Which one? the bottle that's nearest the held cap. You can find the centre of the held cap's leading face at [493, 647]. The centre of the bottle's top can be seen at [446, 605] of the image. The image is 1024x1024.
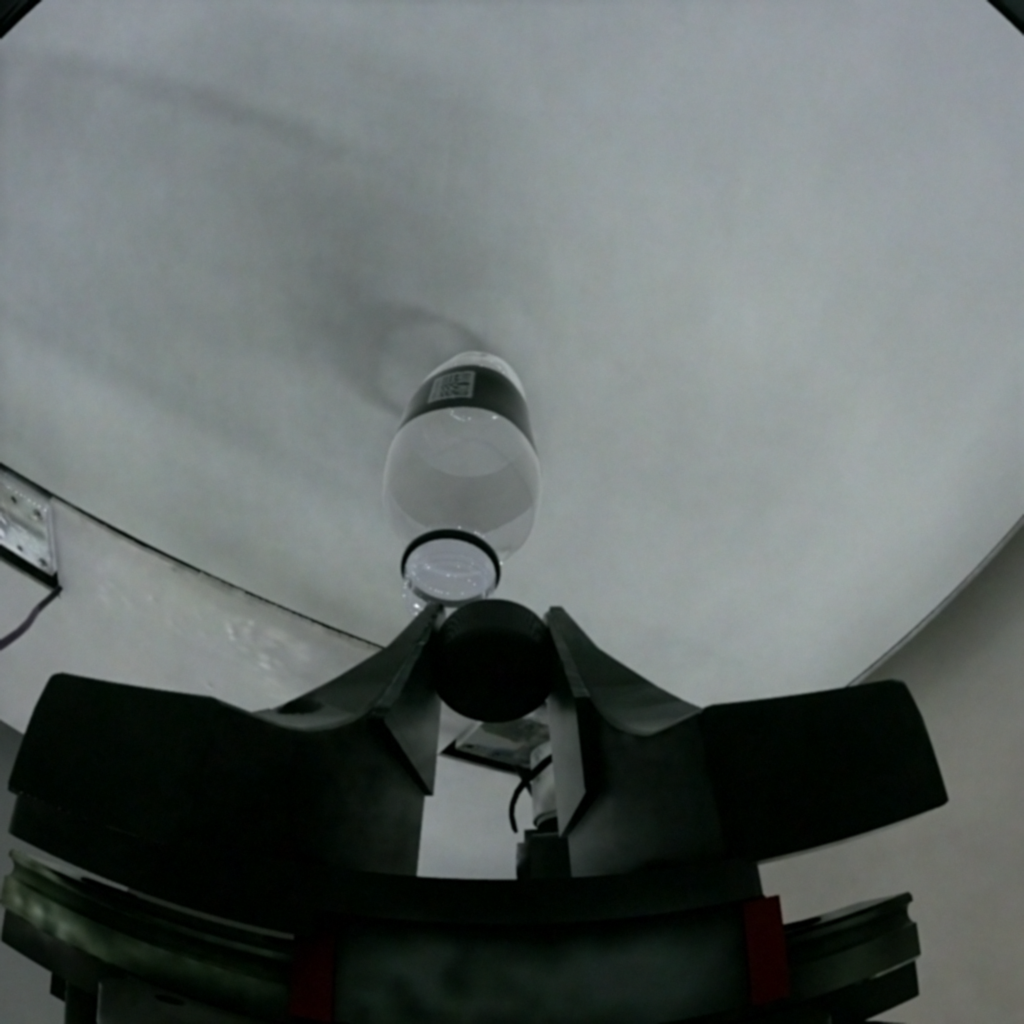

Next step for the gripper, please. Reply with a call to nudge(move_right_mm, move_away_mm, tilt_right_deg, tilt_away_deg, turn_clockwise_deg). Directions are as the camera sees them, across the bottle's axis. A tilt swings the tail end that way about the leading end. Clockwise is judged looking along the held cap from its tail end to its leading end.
nudge(-13.6, 2.9, 1, 15, 0)

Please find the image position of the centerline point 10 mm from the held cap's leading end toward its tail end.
[493, 670]

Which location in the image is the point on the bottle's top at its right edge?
[490, 608]

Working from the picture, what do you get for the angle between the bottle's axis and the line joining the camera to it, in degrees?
46°

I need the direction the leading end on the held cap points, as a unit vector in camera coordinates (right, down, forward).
[-0.01, -0.36, 0.93]

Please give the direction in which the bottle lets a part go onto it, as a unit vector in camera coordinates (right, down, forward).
[-0.01, -0.59, 0.81]

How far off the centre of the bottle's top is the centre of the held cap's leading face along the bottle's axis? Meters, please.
0.0166 m

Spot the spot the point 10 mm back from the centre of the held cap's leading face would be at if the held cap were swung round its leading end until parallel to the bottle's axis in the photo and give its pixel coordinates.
[493, 678]

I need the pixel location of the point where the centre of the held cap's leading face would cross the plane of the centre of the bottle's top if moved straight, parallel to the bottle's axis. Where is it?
[494, 602]

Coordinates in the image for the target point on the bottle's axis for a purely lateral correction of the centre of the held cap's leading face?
[441, 650]
